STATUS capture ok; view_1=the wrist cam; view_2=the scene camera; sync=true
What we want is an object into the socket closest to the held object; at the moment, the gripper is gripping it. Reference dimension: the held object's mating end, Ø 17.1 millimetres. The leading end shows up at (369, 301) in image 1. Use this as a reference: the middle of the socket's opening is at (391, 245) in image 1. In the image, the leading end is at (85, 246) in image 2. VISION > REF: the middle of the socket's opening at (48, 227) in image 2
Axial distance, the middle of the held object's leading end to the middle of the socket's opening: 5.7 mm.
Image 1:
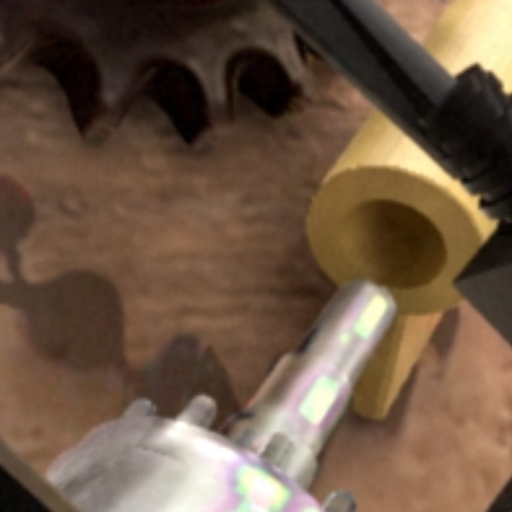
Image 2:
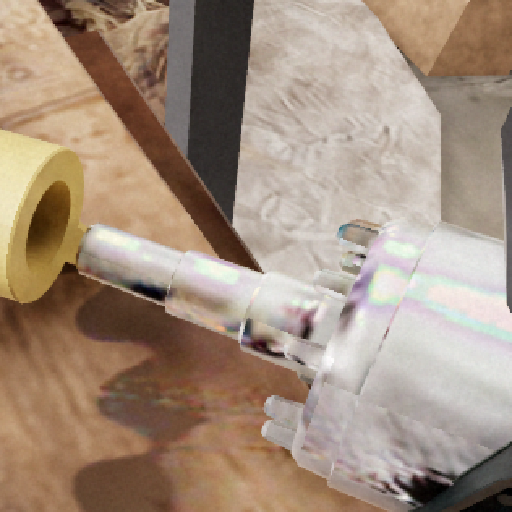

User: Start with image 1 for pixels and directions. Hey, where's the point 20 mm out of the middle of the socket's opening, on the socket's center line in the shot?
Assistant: (346, 317)
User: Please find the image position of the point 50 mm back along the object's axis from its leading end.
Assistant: (233, 503)
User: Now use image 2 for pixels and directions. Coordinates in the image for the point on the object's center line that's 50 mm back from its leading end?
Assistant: (316, 331)
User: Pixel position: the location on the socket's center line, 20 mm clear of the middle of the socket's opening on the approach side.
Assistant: (138, 255)
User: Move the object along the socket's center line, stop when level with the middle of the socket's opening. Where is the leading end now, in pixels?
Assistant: (61, 239)
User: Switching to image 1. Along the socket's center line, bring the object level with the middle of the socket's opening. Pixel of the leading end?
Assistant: (381, 281)
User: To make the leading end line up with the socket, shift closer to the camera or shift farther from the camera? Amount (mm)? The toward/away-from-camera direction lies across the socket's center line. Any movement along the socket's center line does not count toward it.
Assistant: closer, 8.8 mm
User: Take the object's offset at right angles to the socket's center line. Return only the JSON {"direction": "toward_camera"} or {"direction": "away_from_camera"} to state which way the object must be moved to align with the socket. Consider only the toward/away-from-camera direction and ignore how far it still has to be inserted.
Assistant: {"direction": "toward_camera"}
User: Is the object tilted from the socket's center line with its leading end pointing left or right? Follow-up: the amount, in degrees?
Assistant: right, 1°
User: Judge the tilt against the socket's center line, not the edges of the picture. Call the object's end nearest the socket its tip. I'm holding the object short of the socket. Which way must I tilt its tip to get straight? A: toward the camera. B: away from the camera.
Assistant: B
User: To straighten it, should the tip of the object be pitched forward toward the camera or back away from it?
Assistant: The tip should be pitched back away from the camera.
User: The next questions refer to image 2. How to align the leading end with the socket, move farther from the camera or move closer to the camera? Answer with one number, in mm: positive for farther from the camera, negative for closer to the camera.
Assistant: -8.9
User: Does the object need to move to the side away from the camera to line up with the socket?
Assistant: No
